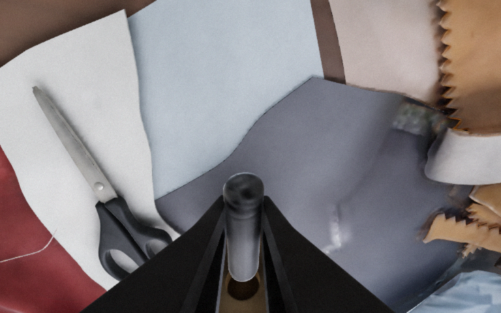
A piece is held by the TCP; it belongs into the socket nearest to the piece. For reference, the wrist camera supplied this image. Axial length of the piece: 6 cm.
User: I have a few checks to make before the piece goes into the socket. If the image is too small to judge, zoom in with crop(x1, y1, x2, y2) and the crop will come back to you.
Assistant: crop(160, 163, 310, 313)
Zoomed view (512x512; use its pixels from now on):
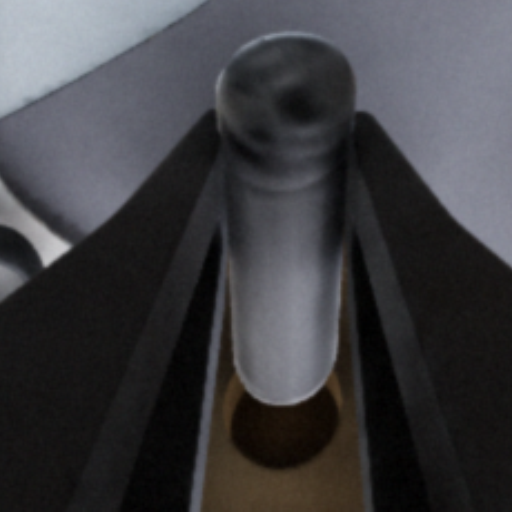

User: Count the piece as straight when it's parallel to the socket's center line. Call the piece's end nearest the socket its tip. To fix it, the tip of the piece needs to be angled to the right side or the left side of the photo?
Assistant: It needs to be angled to the right side.

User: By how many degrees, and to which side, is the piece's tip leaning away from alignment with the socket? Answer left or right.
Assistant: 3.4 degrees, left

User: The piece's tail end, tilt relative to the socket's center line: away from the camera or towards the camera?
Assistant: Away

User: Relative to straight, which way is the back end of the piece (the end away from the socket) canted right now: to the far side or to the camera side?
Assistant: Far side

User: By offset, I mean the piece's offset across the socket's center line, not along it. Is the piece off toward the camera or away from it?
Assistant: away

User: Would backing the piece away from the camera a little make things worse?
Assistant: Yes

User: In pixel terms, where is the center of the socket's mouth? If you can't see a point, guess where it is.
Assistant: (282, 402)

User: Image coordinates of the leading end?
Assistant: (283, 367)

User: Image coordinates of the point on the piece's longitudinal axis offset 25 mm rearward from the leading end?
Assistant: (283, 259)

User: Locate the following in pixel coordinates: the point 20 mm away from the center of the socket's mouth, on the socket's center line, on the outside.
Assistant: (278, 360)

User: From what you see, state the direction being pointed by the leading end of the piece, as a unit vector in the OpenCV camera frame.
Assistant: [-0.01, 0.86, 0.51]

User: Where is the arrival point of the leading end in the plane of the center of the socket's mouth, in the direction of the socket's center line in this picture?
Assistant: (284, 378)

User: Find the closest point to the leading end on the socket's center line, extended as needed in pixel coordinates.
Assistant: (281, 392)

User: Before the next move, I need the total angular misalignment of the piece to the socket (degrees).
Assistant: 16.4

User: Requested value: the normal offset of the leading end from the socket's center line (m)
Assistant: 0.004
